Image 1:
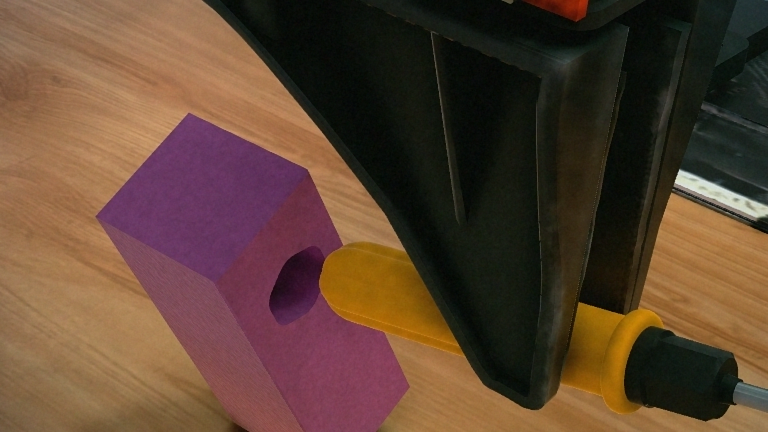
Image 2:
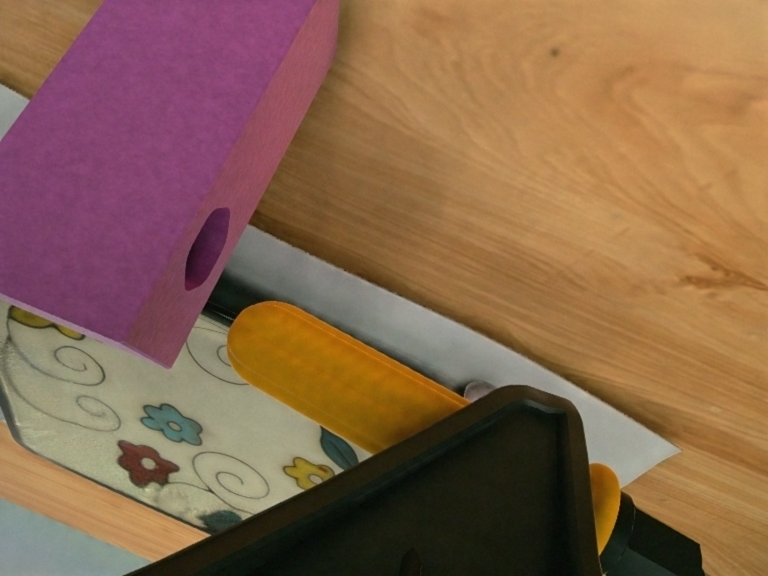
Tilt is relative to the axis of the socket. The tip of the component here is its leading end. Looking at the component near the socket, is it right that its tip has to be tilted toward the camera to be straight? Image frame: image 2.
Yes

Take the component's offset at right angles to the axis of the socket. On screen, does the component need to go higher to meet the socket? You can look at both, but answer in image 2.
Yes

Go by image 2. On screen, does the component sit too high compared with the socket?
No

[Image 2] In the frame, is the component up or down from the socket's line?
It's down from the line in the frame.

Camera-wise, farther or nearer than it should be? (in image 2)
Nearer

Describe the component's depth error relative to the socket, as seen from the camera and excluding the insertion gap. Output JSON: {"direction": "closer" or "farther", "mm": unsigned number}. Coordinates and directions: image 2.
{"direction": "closer", "mm": 3.8}

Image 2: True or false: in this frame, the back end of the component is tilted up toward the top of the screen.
False

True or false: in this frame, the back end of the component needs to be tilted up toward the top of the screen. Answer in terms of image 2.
True

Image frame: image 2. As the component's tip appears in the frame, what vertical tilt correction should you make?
Tip tilted down
